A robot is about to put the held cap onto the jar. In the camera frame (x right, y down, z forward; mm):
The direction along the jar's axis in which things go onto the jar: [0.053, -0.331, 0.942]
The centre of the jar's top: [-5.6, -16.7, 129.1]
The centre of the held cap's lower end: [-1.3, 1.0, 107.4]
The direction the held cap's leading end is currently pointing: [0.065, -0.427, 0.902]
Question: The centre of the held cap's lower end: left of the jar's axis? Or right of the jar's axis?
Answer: right
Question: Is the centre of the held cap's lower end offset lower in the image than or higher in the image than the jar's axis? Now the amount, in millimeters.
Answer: 9 mm lower
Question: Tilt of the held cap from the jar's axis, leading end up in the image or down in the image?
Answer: up
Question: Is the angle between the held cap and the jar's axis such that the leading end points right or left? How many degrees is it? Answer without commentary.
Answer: 1° right
